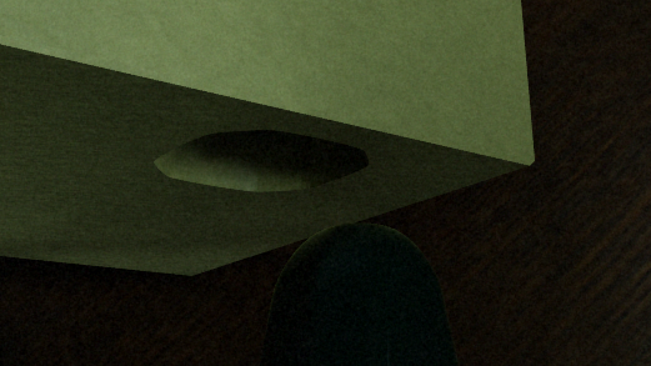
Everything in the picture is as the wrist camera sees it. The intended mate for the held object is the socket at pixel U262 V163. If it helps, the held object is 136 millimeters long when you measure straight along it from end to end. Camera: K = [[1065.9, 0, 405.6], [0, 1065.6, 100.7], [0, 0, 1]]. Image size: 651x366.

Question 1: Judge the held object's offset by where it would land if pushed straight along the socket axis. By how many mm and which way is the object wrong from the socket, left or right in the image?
9 mm right
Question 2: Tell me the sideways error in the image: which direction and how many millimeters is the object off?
Right, 9 mm
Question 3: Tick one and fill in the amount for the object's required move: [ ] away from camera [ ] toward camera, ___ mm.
Away from camera, 12 mm
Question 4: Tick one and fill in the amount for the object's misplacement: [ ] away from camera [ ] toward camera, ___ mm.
Toward camera, 12 mm
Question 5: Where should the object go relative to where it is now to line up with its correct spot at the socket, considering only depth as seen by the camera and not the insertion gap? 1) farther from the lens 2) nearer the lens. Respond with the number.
1
